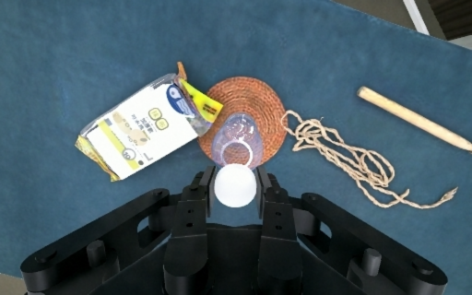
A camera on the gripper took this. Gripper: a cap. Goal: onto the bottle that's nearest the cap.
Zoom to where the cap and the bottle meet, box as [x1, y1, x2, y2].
[170, 110, 270, 210]
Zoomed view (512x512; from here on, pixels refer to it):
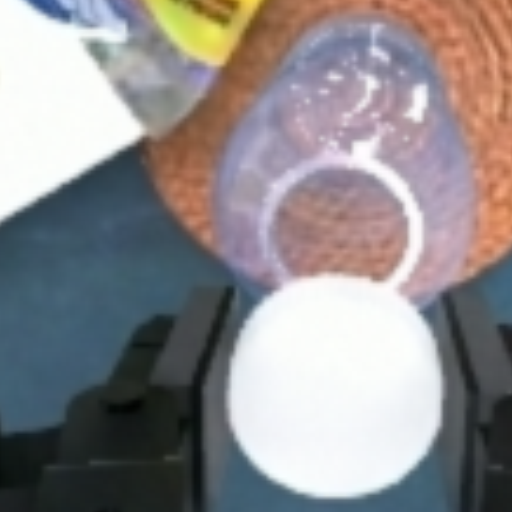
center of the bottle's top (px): [340, 233]
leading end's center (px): [336, 371]
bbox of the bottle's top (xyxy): [257, 152, 423, 311]
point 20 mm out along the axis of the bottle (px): [336, 269]
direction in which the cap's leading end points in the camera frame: [0.01, -0.26, 0.97]
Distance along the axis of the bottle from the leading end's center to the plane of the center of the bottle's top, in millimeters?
Unclear from this far: about 25 to 45 mm. A closer look would help.
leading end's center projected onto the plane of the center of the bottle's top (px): [344, 283]
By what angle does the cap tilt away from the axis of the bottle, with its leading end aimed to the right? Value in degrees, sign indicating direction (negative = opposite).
-2
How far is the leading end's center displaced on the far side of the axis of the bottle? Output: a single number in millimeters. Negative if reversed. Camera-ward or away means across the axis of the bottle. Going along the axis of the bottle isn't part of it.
+9.8
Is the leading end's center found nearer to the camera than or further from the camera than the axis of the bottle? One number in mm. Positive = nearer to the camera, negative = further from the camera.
-9.8
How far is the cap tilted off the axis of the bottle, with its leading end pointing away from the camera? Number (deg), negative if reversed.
0
